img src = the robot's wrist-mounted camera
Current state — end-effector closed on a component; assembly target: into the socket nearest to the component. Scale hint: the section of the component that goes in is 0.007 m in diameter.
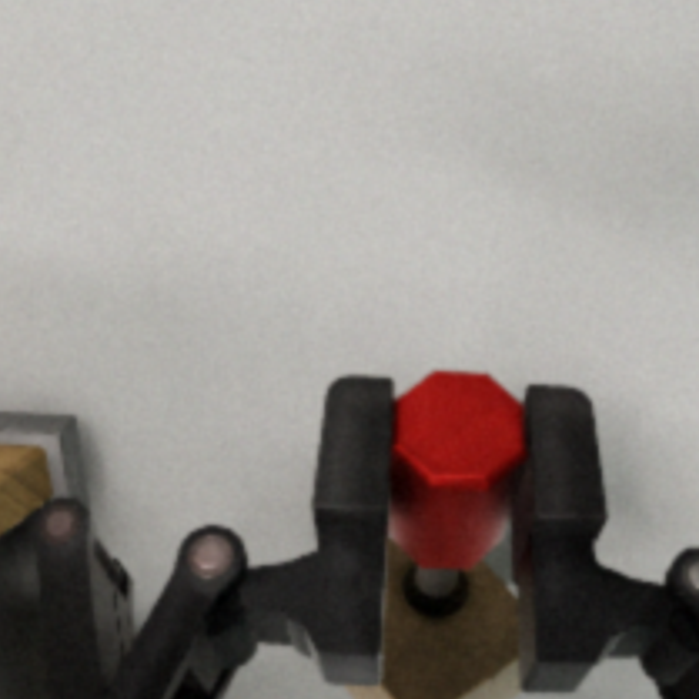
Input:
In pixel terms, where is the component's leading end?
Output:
[435, 581]
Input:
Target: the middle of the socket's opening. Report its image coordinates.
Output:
[435, 587]
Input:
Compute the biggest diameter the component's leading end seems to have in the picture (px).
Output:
39 px
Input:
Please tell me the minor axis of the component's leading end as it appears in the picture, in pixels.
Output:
36 px
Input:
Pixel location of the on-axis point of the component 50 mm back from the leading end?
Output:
[457, 443]
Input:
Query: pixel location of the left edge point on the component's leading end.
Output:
[416, 578]
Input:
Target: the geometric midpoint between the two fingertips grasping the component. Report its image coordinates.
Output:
[454, 411]
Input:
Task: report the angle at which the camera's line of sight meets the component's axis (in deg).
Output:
19 degrees
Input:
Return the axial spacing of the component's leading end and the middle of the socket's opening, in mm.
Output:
2.2 mm
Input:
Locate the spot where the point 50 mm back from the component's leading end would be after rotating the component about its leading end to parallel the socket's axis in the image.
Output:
[465, 389]
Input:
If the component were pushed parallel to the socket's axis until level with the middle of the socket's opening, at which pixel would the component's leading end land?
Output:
[435, 586]
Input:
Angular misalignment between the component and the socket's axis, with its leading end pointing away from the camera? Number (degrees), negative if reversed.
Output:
9
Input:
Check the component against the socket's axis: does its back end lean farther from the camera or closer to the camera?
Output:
closer
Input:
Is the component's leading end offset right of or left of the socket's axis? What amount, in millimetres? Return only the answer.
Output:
left, 0.2 mm
